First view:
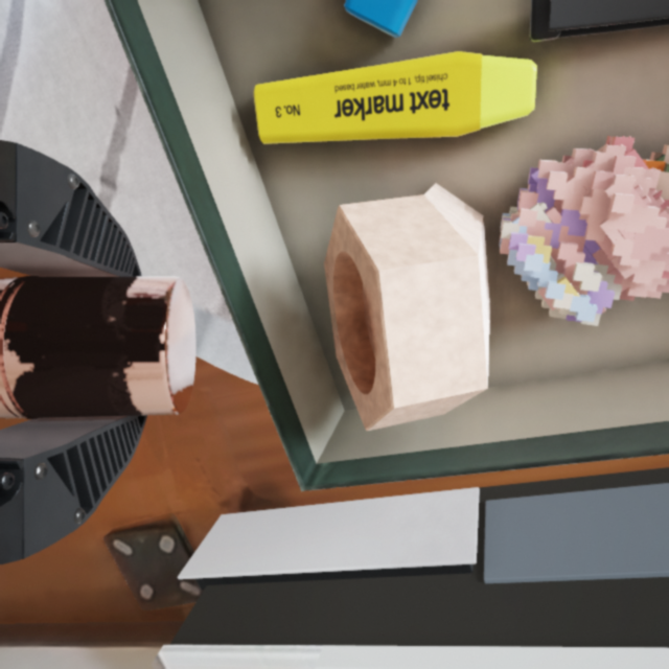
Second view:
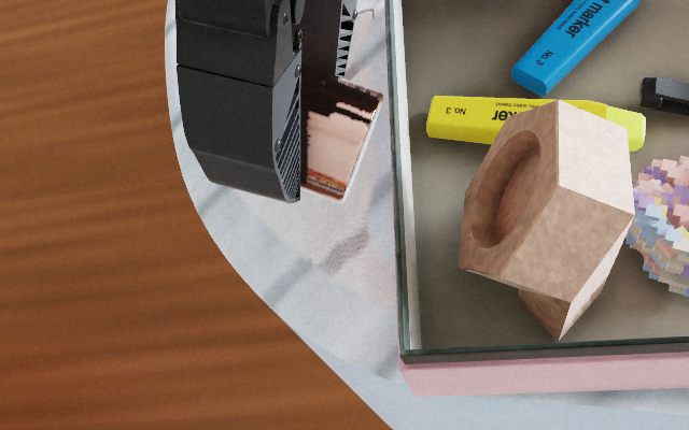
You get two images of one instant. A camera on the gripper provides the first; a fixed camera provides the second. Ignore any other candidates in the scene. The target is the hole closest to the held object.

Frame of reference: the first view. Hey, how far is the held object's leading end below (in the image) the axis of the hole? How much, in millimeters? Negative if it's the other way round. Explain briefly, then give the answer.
Leading end at (183, 345), hole at (352, 323)
Gap along the axis ≈ 52.7 mm
Pushed straight in, it lands at (345, 317)
Its miss has a component of 6.7 px up in the image
Scale that way ≈ 3.07 px/mm
Offset = 6.7 / 3.07 = 2.2 mm
Answer: -2.2

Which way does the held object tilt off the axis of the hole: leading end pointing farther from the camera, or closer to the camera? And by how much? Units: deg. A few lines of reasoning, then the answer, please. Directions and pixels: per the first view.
If it were straight, the held object would be seen about 95° from end-on
It's seen about 102° from end-on
Its rear end leans 102 - 95 = 7° farther from the camera, so its leading end points closer to the camera
Answer: closer, 7°

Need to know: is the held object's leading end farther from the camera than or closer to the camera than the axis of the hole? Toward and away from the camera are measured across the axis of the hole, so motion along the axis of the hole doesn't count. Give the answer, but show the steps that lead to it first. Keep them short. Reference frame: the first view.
The first view: leading end at (183, 345), hole at (352, 323)
The second view: leading end at (363, 150), hole at (503, 189)
Let g be the gap along the axis, d the offset away from the first view's camera, and s the offset downward in the first view
s ≈ -2.2 mm
In the first view it looks 53.0 mm out along the axis: 0.97 g + 0.24 d = 53.0
In the second view it looks 4.8 mm across the axis (down is positive): 0.79 d + 0.62 s = 4.8
Solving: g = 52.7 mm, d = 7.8 mm
Answer: farther

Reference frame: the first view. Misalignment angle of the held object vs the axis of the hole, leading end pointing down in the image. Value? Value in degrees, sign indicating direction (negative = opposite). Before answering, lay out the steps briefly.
Leading end at (183, 345)
50 mm back along its center line: (16, 347)
If it were straight, that would be at (8, 374)
The difference has a component of 26.3 px up in the image
At about 3.35 px/mm, that's 26.3 / 3.35 = 7.9 mm
Its rear end leans asin(7.9 / 50) = 9° that way, so its leading end points down in the image
Answer: 9
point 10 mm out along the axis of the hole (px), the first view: (321, 328)
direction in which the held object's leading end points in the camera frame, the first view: [1.00, -0.01, 0.07]
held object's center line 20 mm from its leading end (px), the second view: (312, 130)
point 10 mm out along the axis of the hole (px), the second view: (479, 180)
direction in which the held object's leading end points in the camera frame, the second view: [0.93, 0.36, -0.03]
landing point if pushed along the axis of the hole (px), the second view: (491, 198)

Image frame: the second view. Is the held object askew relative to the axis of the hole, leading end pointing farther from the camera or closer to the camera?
closer

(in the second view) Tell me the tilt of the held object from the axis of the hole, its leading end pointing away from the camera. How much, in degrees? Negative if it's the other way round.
-12
